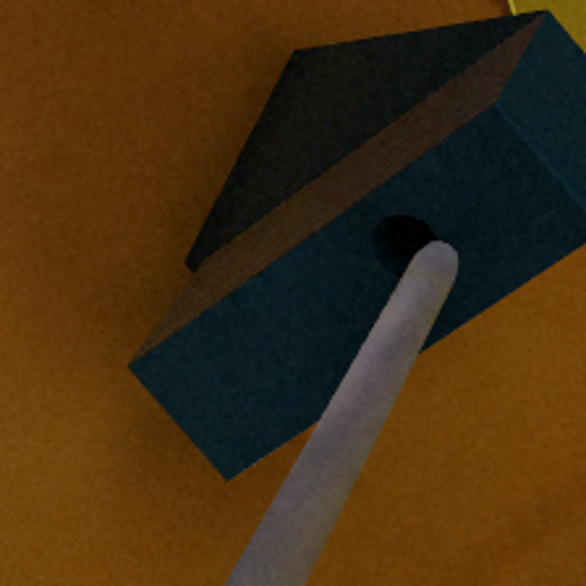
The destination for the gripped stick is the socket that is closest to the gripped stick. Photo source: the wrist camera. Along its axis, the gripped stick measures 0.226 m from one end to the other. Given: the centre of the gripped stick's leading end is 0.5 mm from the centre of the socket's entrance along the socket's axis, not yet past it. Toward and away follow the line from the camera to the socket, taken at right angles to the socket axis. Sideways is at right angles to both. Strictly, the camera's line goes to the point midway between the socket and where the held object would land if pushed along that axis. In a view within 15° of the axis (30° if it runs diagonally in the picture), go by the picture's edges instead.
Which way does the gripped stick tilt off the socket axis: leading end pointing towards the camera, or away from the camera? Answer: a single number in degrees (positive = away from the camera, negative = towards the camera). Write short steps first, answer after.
Leading end at (442, 253)
50 mm back along its center line: (291, 536)
If it were straight, that would be at (308, 505)
The difference has a component of 36.8 px away from the camera
At about 9.19 px/mm, that's 36.8 / 9.19 = 4.0 mm
Its back end leans asin(4.0 / 50) = 5° that way, so its leading end points towards the camera
Answer: -5

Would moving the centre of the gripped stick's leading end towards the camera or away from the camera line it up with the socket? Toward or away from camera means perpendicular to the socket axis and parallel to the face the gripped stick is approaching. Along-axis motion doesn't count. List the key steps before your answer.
Leading end at (442, 253), socket at (405, 246)
Gap along the axis ≈ 0.5 mm
Pushed straight in, it lands at (443, 250)
Its miss has a component of 14.6 px towards the camera
Scale that way ≈ 8.09 px/mm
Offset = 14.6 / 8.09 = 1.8 mm
Answer: Away

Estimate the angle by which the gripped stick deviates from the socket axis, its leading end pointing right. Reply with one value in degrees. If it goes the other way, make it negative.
0
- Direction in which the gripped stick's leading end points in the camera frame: [0.34, -0.40, 0.85]
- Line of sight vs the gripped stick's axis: 35°
